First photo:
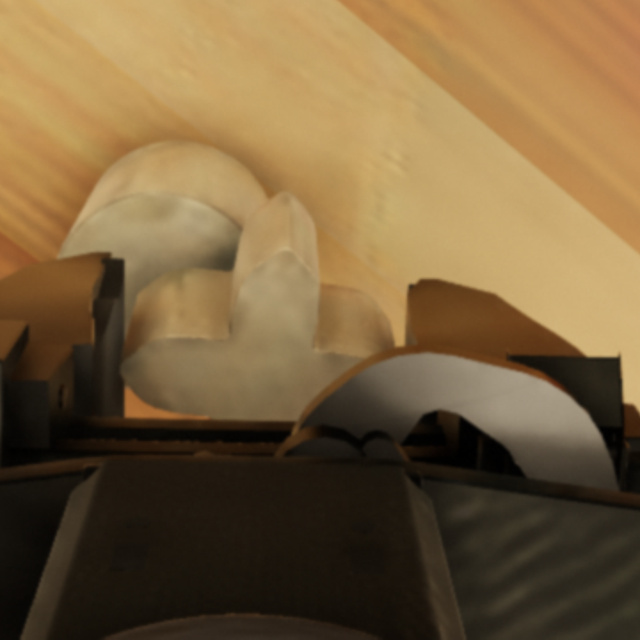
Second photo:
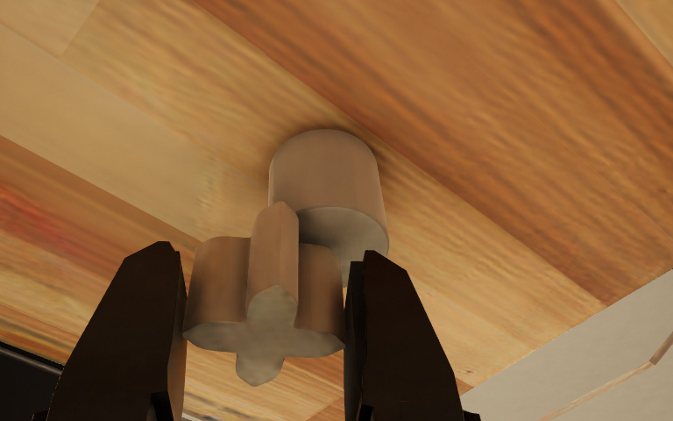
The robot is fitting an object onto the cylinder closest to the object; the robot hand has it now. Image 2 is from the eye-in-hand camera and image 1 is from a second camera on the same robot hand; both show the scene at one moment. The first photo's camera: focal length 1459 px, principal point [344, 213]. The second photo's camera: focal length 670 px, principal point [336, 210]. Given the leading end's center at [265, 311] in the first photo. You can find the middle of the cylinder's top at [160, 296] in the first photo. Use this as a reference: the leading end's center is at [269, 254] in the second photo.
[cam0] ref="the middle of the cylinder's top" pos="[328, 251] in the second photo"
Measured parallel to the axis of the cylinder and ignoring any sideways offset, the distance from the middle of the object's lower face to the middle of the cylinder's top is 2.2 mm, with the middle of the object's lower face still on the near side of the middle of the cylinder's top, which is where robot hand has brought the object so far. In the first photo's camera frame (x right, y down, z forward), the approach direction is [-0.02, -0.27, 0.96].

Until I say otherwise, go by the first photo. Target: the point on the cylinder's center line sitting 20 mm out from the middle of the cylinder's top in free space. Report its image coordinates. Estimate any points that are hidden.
[144, 351]
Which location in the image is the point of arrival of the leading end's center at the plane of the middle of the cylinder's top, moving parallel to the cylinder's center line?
[265, 305]
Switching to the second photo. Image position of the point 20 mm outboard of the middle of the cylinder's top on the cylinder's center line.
[333, 318]
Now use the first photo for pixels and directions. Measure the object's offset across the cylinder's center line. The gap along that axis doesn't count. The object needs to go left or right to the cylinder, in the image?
Left
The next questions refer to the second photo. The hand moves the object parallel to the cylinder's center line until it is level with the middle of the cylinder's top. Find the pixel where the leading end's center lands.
[269, 247]
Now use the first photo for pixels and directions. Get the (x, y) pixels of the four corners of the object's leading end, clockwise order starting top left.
[132, 295], [288, 184], [396, 326], [243, 431]
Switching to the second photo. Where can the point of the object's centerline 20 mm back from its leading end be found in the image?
[266, 323]
